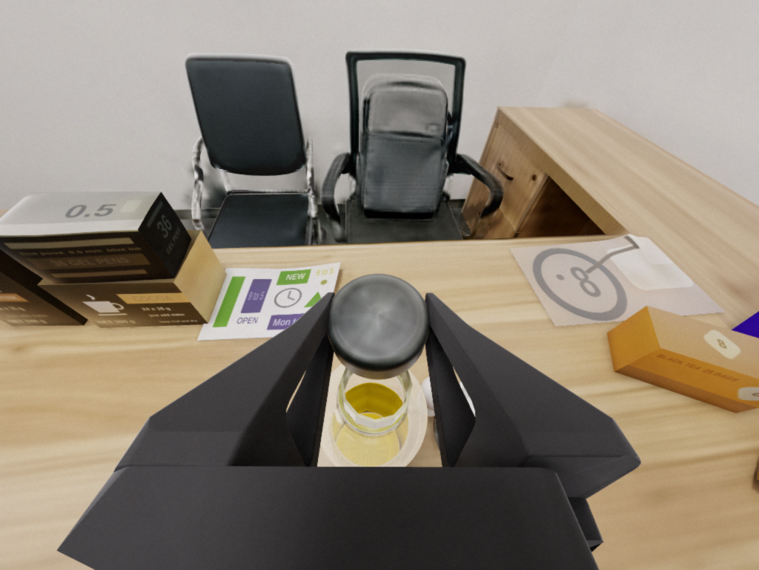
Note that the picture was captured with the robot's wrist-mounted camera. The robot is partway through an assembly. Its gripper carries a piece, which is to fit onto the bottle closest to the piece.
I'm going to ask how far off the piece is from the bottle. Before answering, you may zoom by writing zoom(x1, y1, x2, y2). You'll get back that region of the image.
zoom(230, 310, 450, 530)
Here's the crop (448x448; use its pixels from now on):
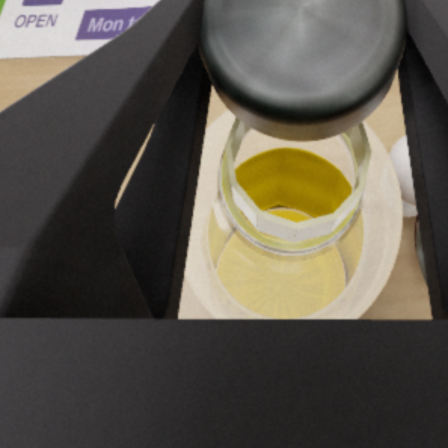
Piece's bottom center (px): (302, 43)
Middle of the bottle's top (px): (298, 148)
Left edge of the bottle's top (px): (226, 139)
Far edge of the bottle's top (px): (306, 80)
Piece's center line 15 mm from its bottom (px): (301, 14)
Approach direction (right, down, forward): [-0.06, 0.63, 0.78]
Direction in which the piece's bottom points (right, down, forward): [0.01, 0.52, 0.85]
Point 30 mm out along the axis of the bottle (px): (305, 97)
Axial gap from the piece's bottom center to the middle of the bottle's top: 29.3 mm
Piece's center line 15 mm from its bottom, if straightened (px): (306, 5)

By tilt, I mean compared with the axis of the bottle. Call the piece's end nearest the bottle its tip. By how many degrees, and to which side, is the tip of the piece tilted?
3° to the right

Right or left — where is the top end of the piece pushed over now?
It is pushed over to the left.

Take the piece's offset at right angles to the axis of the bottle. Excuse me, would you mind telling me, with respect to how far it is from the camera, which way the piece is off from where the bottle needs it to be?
Too far from the camera

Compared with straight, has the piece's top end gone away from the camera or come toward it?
Toward

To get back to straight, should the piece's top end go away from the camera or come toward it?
Away
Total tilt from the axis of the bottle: 8°
